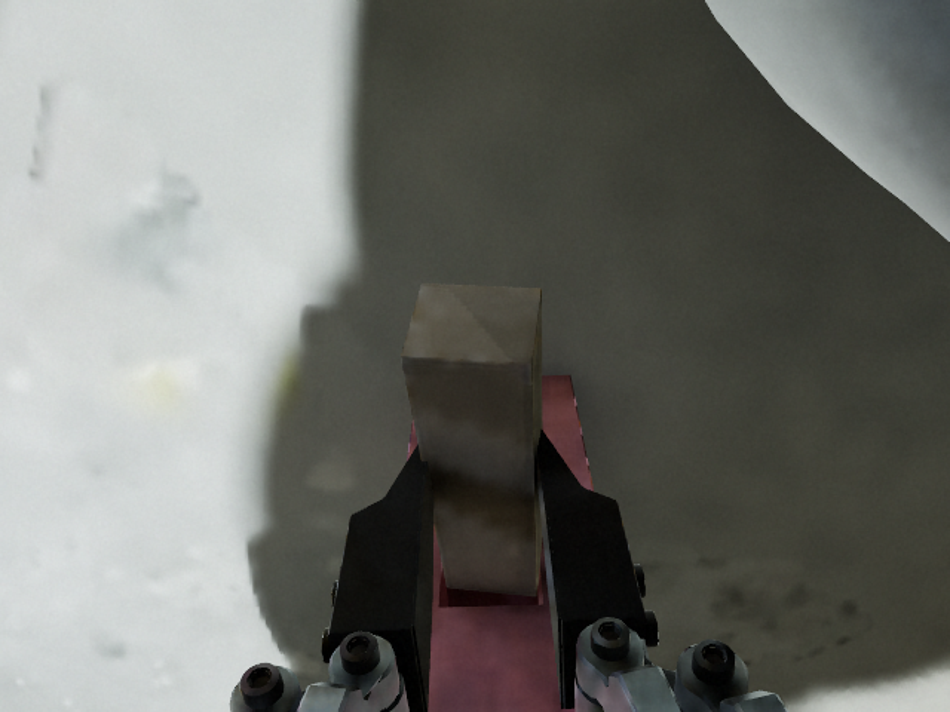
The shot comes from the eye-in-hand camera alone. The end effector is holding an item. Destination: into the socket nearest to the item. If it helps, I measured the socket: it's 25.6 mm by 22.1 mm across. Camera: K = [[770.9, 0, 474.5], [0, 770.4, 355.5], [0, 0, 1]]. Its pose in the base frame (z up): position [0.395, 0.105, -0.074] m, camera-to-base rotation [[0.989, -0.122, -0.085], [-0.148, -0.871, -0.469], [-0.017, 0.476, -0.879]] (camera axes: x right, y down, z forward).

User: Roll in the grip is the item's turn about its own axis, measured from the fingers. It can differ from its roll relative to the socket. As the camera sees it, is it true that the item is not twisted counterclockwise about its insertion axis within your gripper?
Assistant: Yes

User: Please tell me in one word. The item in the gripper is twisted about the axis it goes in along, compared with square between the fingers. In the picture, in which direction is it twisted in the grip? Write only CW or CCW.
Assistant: CW

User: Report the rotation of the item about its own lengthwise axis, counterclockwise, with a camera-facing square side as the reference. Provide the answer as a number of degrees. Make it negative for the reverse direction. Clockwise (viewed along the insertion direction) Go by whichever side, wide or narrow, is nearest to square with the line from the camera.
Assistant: -12.0

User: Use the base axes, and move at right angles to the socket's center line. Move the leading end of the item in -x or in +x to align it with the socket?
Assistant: -x

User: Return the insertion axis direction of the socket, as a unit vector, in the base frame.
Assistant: [-0.10, -1.00, 0.00]

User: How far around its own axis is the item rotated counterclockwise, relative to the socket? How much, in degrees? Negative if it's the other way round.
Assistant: -8.7

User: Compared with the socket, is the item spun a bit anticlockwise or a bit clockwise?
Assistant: clockwise

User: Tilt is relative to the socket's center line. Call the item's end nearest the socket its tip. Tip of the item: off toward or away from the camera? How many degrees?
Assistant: Away, 18.0°

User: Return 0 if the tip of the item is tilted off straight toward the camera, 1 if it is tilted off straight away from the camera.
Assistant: 1

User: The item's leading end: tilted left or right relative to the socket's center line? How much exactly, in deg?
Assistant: 1.4° right

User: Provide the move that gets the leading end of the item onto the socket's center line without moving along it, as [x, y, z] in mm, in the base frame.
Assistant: [-1.6, 0.2, 0.7]

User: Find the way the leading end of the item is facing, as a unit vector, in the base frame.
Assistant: [-0.08, -0.95, -0.31]

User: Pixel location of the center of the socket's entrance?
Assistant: (490, 573)

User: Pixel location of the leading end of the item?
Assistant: (495, 558)

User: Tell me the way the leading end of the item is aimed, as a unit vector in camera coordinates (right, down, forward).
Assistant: [0.07, 0.69, 0.72]

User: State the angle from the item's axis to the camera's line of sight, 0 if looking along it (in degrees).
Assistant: 28.9

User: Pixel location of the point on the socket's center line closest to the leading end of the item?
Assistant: (489, 560)

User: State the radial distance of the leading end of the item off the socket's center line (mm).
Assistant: 1.7
